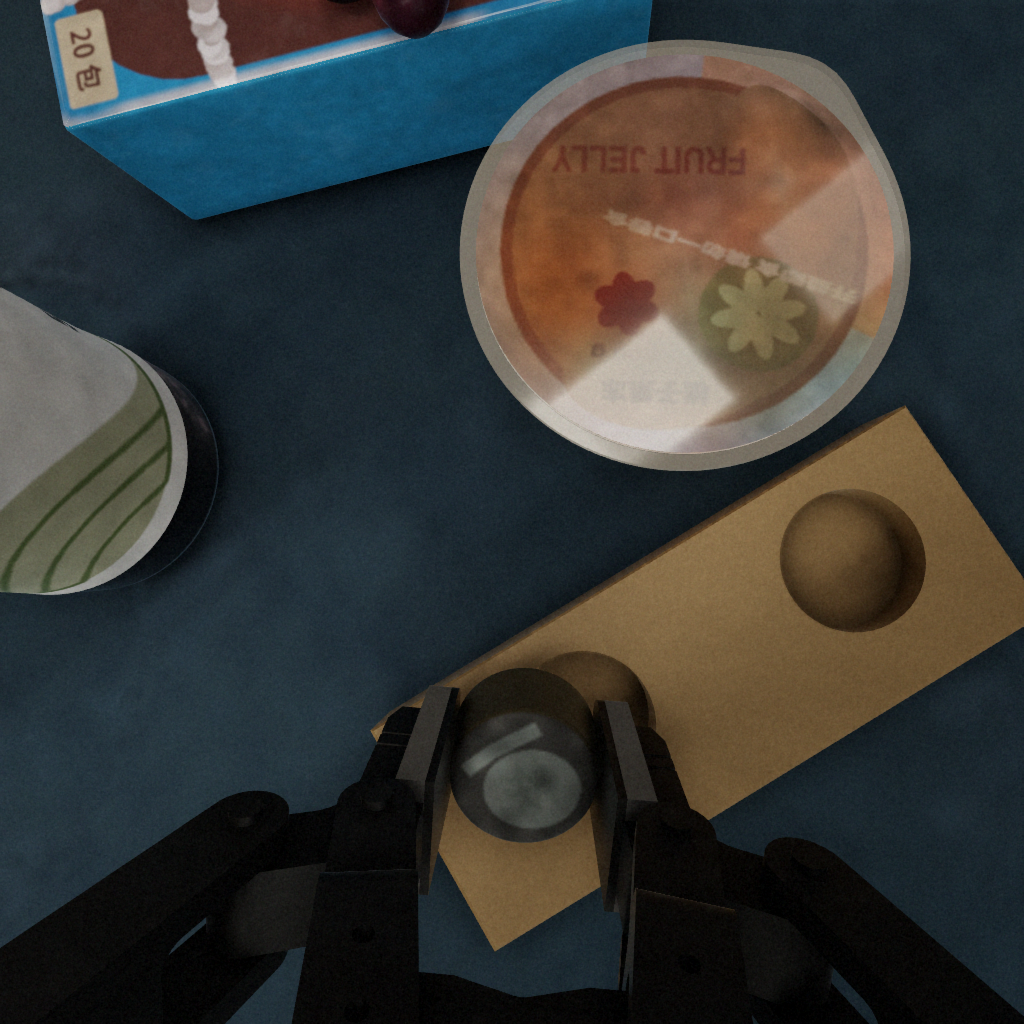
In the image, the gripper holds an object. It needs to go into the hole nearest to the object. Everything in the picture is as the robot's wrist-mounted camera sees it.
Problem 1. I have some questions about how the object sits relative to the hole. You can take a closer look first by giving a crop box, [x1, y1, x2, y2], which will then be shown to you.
[250, 490, 700, 940]
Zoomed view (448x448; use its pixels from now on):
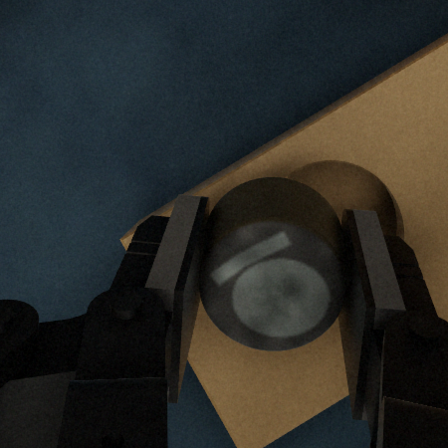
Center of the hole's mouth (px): (332, 233)
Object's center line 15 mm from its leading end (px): (272, 280)
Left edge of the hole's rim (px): (260, 232)
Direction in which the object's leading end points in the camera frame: [0.04, -0.21, 0.98]
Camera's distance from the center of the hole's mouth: 17.0 cm
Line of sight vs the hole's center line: 13 degrees
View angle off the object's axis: 30 degrees

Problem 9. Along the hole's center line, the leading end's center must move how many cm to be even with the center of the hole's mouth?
Can't tell exactly from nearly end-on: probably 0.10 to 1.90 cm. A look from the side would help.
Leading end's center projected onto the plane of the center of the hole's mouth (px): (274, 226)
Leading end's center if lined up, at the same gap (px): (336, 248)

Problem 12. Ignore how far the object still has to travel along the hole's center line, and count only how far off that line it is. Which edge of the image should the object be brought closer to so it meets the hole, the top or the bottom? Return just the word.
bottom

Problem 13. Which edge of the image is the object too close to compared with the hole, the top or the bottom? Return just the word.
top

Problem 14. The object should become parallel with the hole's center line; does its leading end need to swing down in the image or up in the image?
Down
